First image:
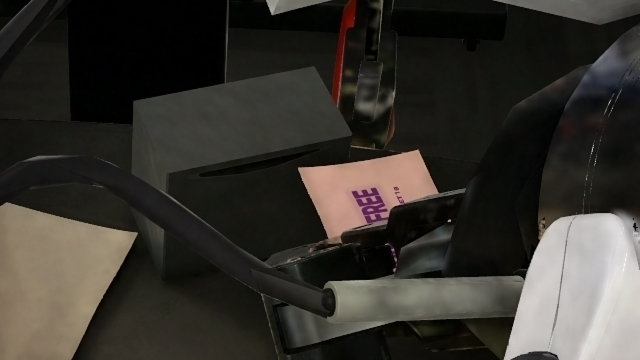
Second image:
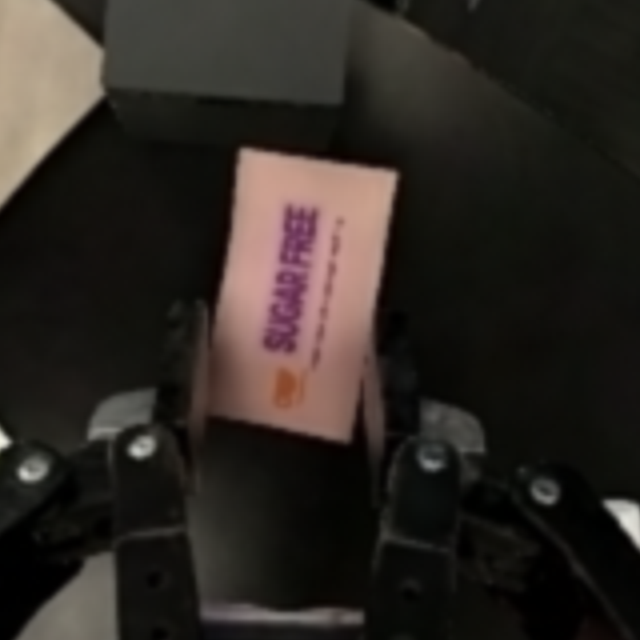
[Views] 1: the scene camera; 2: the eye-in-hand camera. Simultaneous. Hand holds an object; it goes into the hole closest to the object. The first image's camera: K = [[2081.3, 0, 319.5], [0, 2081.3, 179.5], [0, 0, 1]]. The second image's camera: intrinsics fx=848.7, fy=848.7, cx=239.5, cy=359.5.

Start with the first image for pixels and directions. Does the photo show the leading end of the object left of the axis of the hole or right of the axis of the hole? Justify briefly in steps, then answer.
Leading end at (358, 160), hole at (259, 165)
Gap along the axis ≈ 13.6 mm
Pushed straight in, it lands at (340, 128)
Its miss has a component of 88.6 px right
Scale that way ≈ 3.53 px/mm
Offset = 88.6 / 3.53 = 25.1 mm
=> right

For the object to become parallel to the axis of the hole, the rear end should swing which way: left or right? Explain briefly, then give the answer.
Leading end at (358, 160)
20 mm back along its center line: (380, 210)
If it were straight, that would be at (385, 208)
The difference has a component of 5.3 px left
At about 3.66 px/mm, that's 5.3 / 3.66 = 1.4 mm
Its rear end leans asin(1.4 / 20) = 4° that way, so its leading end points right
=> right

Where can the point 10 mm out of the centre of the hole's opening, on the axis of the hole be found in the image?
(271, 189)

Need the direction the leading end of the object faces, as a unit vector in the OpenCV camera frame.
[-0.29, -0.69, 0.66]

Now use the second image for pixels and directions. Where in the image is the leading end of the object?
(318, 159)

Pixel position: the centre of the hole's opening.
(219, 102)

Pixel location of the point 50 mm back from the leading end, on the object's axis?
(283, 379)

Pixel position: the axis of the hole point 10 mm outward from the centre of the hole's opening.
(216, 144)

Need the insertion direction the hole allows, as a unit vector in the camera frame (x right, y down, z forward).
[0.09, -1.00, 0.00]

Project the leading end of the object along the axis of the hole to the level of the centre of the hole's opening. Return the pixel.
(323, 99)

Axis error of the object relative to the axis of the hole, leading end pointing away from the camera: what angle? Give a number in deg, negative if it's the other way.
-1

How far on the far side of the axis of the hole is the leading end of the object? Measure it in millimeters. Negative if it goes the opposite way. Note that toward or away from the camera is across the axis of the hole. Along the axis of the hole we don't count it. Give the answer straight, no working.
-8.5

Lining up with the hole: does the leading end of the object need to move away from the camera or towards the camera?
away
